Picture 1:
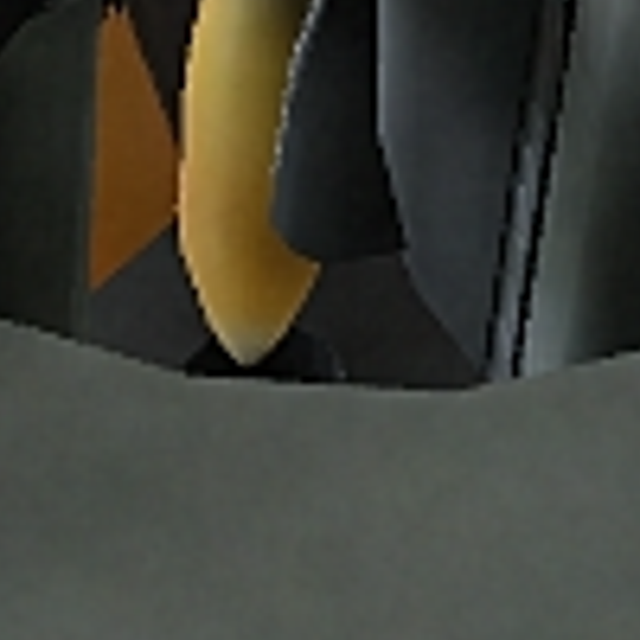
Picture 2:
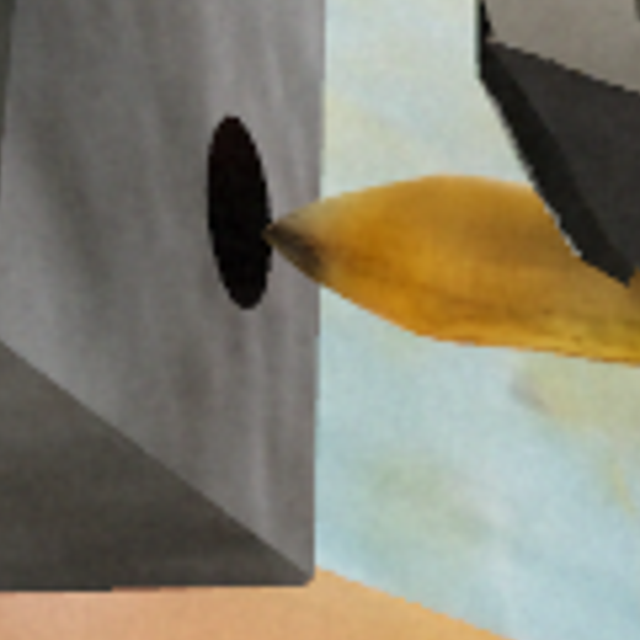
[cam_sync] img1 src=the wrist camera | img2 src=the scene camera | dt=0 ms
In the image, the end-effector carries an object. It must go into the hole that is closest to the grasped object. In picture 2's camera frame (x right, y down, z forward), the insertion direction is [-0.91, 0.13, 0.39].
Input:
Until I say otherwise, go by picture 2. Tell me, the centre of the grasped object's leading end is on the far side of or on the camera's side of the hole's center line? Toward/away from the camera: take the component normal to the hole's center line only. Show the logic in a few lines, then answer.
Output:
Picture 2: leading end at [262, 231], hole at [239, 212]
Picture 1: leading end at [246, 366], hole at [258, 392]
Let g be the gap along the axis, d the offset away from picture 2's camera, and s the offset downward in picture 2
s ≈ 1.2 mm
In picture 2 it looks 1.2 mm out along the axis: 0.94 g + 0.33 d = 1.2
In picture 1 it looks -0.4 mm across the axis (right is positive): -0.85 d + 0.53 s = -0.4
Solving: g = 0.8 mm, d = 1.2 mm
Answer: far side
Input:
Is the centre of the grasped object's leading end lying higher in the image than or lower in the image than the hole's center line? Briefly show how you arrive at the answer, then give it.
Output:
Leading end at [262, 231], hole at [239, 212]
Gap along the axis ≈ 0.8 mm
Pushed straight in, it lands at [248, 232]
Its miss has a component of 20.9 px down in the image
Scale that way ≈ 17.11 px/mm
Offset = 20.9 / 17.11 = 1.2 mm
Answer: lower
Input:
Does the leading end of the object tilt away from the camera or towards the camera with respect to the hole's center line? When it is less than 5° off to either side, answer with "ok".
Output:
away
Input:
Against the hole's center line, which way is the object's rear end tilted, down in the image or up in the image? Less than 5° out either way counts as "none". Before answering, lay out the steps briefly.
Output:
Leading end at [262, 231]
20 mm back along its center line: [592, 279]
If it were straight, that would be at [601, 201]
The difference has a component of 75.5 px down in the image
At about 18.28 px/mm, that's 75.5 / 18.28 = 4.1 mm
Its rear end leans asin(4.1 / 20) = 12° that way, so its leading end points up in the image
Answer: down
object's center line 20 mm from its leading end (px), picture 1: [259, 121]
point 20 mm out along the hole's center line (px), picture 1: [211, 184]
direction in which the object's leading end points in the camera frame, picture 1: [-0.06, 0.83, 0.55]
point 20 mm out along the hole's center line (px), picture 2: [580, 181]
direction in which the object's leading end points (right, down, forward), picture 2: [-0.86, -0.07, 0.50]
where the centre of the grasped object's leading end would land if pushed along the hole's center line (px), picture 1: [248, 374]
